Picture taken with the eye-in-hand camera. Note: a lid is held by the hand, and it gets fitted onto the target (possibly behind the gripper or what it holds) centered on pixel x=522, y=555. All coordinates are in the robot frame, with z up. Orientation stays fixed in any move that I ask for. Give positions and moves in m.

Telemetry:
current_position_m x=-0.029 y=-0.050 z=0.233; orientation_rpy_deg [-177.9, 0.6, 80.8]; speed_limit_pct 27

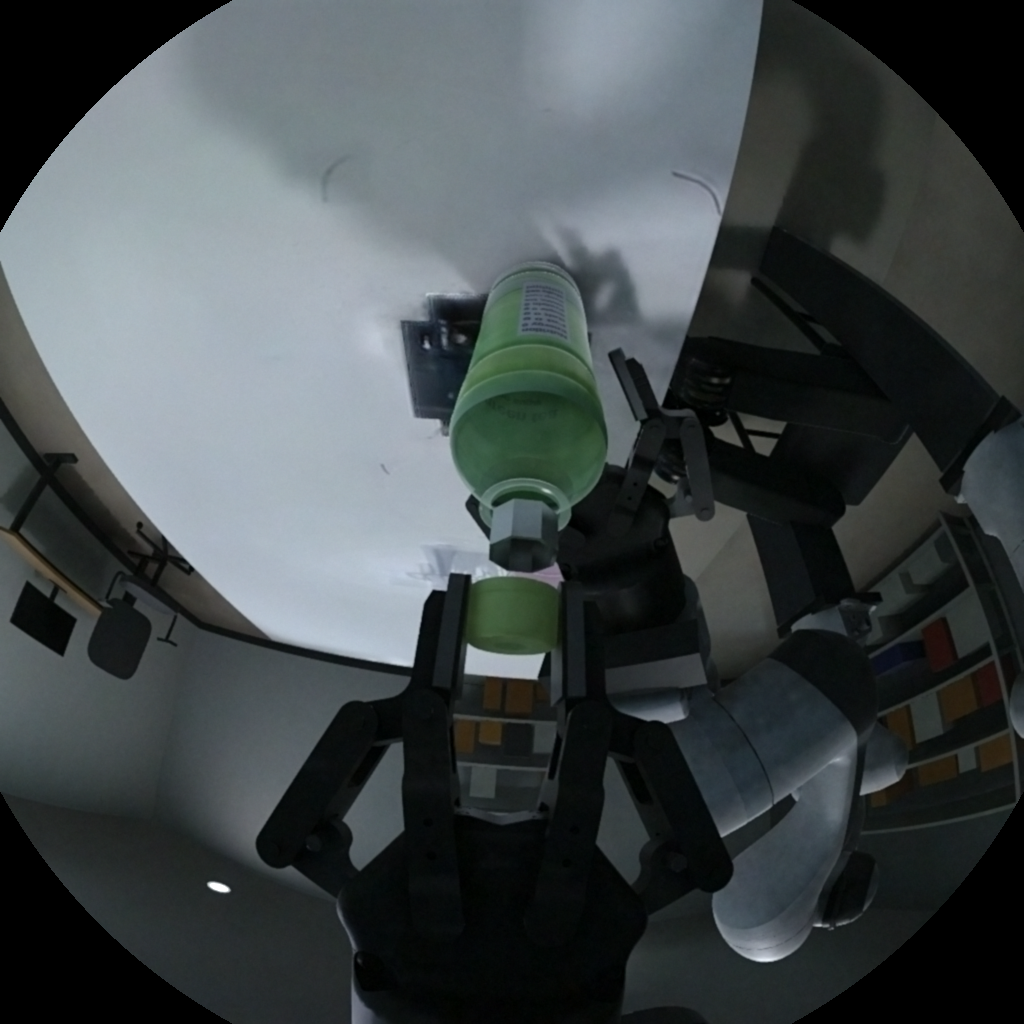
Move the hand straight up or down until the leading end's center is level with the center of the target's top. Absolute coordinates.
x=-0.029 y=-0.050 z=0.222

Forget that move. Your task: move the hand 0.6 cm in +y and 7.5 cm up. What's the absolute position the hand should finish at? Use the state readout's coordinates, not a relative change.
x=-0.029 y=-0.044 z=0.308
